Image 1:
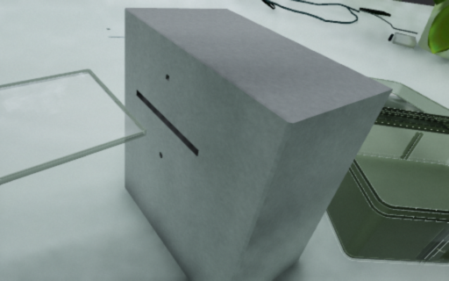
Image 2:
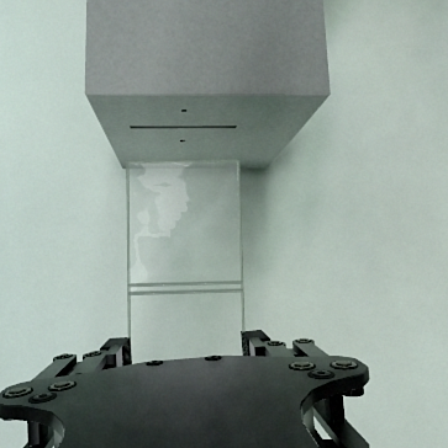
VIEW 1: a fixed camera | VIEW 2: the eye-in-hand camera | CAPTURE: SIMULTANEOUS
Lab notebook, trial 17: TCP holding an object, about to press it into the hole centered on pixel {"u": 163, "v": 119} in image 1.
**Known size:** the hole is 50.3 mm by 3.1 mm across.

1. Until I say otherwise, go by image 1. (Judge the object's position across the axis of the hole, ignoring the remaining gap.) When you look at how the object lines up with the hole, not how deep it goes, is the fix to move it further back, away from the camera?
Yes

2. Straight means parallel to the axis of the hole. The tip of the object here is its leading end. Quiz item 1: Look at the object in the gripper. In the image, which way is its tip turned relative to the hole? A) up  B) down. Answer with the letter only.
A

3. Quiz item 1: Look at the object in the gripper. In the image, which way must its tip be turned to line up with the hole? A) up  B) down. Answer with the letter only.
B

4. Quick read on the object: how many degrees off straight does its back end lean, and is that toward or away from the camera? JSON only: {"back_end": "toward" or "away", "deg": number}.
{"back_end": "away", "deg": 3}

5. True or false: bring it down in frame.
True
